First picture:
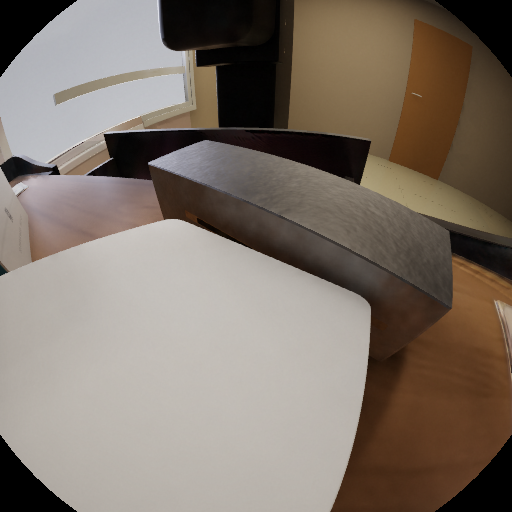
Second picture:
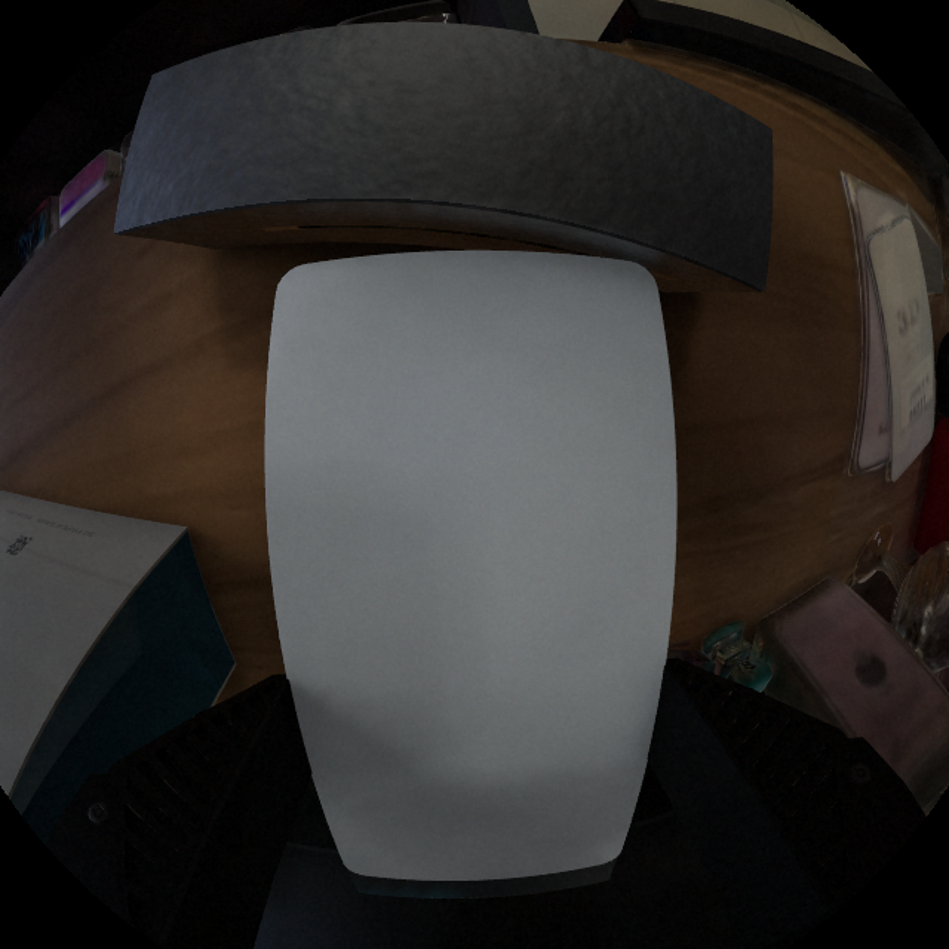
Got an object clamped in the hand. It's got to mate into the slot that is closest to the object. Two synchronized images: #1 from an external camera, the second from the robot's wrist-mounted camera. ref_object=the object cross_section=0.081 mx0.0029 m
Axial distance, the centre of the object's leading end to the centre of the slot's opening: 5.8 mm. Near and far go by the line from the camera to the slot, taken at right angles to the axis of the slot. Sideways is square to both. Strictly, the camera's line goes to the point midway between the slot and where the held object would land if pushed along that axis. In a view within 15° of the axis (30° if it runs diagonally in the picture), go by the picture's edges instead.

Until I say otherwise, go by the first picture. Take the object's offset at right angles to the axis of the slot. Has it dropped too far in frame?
No
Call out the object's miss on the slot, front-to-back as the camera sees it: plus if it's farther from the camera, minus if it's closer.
-6.3 mm
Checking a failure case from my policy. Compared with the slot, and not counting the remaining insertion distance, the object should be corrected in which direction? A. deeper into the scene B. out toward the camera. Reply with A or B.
A
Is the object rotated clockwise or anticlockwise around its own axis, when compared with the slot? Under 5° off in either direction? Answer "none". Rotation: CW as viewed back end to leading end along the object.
none
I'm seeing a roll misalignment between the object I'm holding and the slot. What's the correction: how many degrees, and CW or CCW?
1.8° CW
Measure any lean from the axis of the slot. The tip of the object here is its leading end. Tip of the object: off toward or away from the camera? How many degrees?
Away, 24.1°
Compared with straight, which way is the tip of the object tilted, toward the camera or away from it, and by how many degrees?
Away from the camera, 24.1°
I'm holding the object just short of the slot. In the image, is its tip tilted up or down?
Down
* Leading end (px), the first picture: x=256, y=254
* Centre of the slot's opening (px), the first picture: x=266, y=259
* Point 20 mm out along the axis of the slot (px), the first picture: x=231, y=294
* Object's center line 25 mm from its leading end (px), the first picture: x=210, y=284
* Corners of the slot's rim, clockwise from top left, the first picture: x=196, y=217, x=365, y=313, x=361, y=318, x=197, y=222
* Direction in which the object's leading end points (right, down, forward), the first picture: [0.46, -0.30, 0.83]
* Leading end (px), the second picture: x=468, y=252
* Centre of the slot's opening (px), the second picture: x=472, y=234
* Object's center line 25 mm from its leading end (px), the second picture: x=471, y=366
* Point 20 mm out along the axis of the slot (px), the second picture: x=461, y=319
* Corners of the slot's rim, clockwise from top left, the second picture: x=295, y=226, x=644, y=269, x=638, y=270, x=301, y=229
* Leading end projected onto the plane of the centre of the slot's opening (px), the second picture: x=471, y=227
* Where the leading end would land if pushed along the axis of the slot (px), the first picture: x=266, y=245
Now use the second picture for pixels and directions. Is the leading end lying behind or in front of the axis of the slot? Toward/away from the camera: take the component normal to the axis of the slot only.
In front
